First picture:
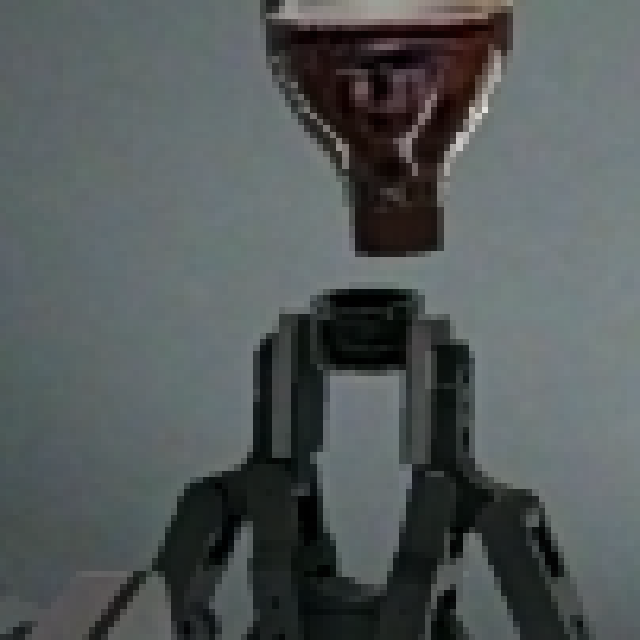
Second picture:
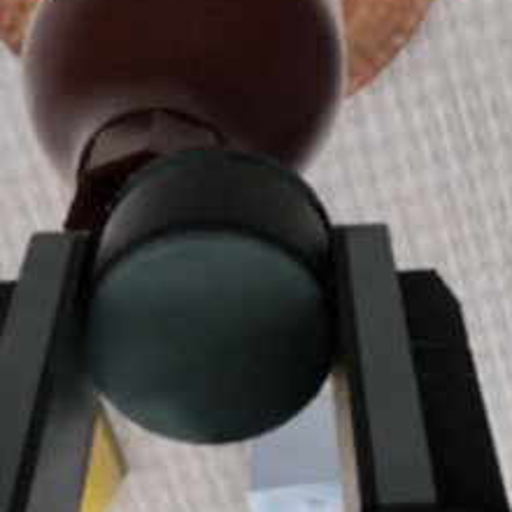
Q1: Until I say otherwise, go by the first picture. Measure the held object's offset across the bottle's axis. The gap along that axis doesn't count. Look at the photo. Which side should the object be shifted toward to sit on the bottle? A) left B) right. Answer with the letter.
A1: B
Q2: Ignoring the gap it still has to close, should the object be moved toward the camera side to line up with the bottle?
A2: Yes
